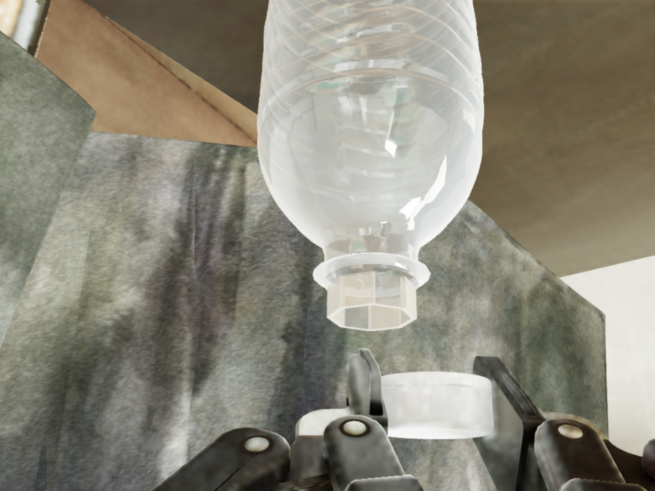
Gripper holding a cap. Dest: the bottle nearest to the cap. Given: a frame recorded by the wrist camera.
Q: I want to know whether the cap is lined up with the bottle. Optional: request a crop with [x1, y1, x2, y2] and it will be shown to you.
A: [290, 191, 590, 491]
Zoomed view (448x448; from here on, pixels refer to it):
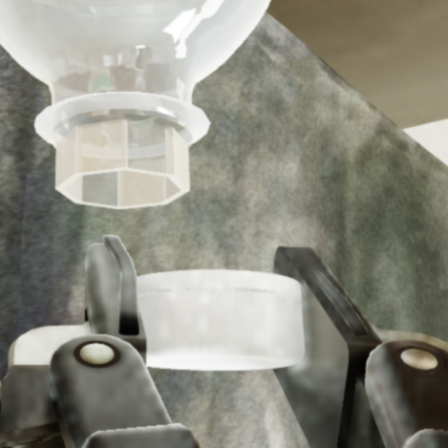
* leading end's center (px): (209, 285)
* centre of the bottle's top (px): (122, 189)
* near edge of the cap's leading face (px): (213, 269)
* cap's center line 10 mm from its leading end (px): (212, 348)
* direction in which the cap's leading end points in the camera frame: [0.02, -0.93, 0.37]
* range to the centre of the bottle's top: 16.7 cm
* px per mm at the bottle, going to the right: 5.7
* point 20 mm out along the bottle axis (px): (123, 305)
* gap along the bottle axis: 17.4 mm
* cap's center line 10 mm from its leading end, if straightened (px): (212, 348)
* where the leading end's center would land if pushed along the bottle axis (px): (205, 183)

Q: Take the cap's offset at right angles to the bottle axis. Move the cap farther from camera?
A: Yes

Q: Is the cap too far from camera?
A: No

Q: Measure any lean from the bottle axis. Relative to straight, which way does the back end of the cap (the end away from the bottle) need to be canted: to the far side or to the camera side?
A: Camera side

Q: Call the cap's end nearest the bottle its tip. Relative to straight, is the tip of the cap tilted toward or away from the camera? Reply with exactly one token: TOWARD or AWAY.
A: TOWARD
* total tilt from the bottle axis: 3.2°
